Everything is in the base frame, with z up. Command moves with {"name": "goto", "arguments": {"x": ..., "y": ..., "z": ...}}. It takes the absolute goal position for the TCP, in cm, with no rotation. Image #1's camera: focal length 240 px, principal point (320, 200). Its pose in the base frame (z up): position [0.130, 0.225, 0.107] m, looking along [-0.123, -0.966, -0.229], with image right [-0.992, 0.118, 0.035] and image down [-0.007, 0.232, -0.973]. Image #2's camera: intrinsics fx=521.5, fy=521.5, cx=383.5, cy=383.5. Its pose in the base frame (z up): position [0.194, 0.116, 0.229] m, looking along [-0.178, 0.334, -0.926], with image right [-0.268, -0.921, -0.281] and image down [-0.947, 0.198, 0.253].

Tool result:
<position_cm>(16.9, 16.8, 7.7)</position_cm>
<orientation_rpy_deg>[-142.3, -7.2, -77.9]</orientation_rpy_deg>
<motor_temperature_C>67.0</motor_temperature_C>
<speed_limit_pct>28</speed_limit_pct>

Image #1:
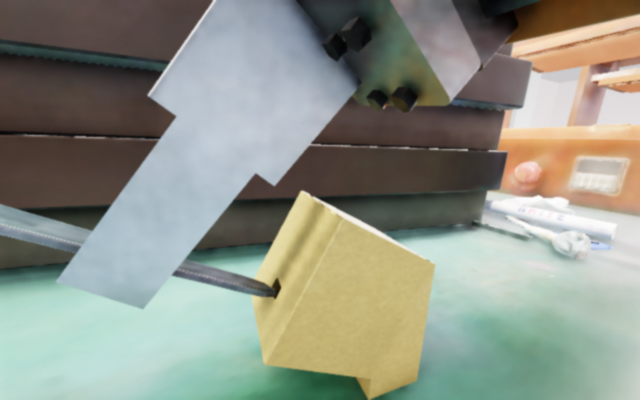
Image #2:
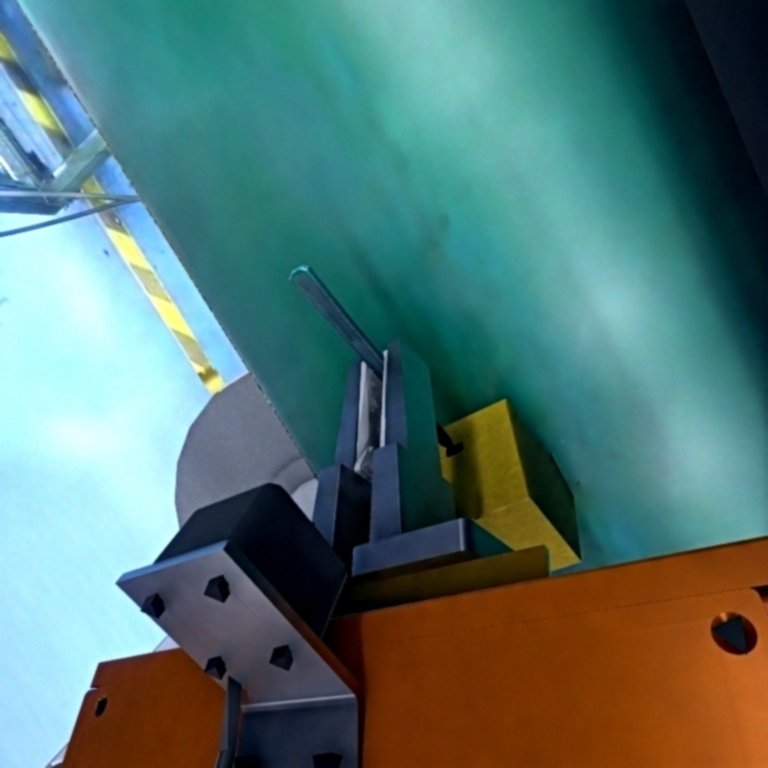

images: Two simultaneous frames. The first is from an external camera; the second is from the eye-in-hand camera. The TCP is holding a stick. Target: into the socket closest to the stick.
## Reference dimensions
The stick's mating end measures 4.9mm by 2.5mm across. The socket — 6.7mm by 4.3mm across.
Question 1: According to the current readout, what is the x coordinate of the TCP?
16.9 cm
